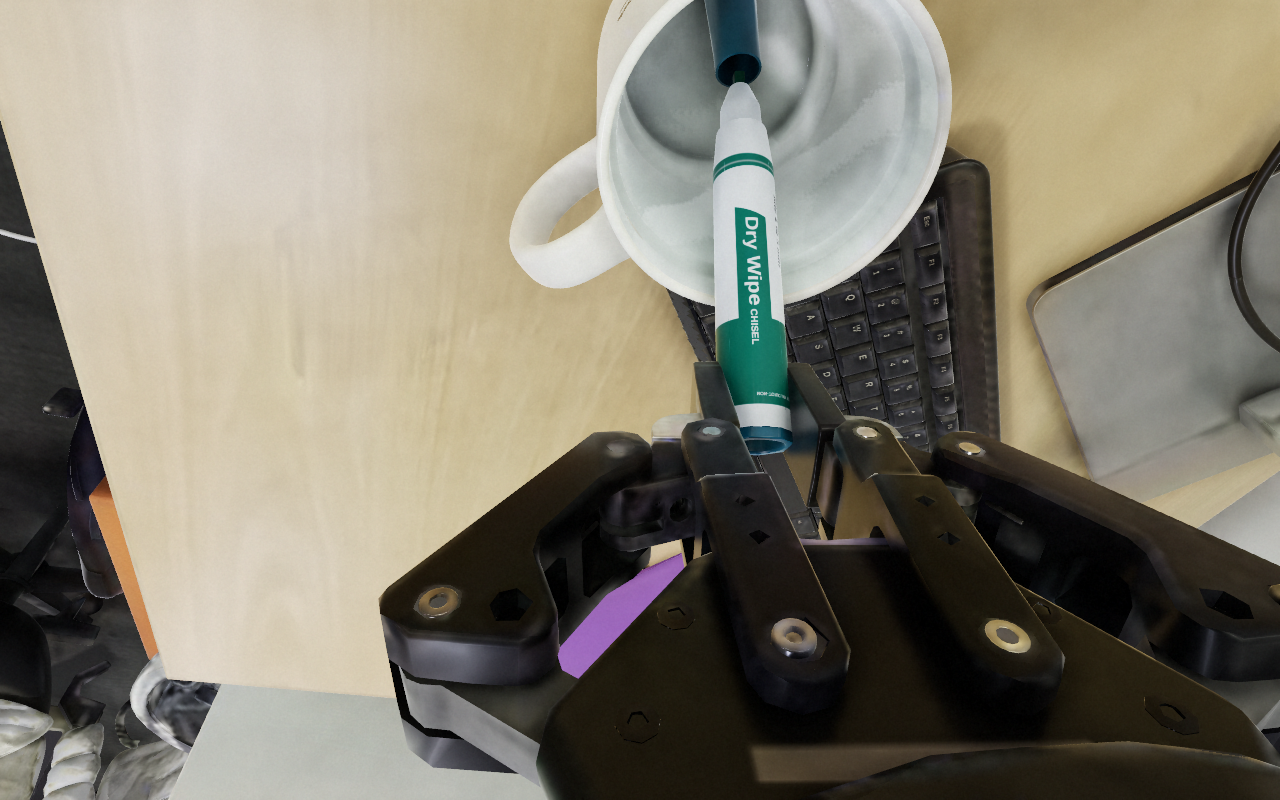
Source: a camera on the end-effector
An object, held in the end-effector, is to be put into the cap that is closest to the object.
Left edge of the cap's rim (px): (717,75)
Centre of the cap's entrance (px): (738,70)
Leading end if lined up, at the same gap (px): (738,72)
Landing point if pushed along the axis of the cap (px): (737,70)
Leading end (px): (737,72)
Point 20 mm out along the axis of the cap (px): (744,123)
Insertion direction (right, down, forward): [-0.05, -0.96, 0.29]
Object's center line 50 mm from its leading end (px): (743,210)
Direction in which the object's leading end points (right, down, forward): [0.01, -0.95, 0.30]

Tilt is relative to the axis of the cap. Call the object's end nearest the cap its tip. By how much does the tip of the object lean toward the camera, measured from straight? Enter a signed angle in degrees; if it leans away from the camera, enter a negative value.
-2°
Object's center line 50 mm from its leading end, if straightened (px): (753,211)
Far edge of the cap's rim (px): (740,85)
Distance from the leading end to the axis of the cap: 0 mm
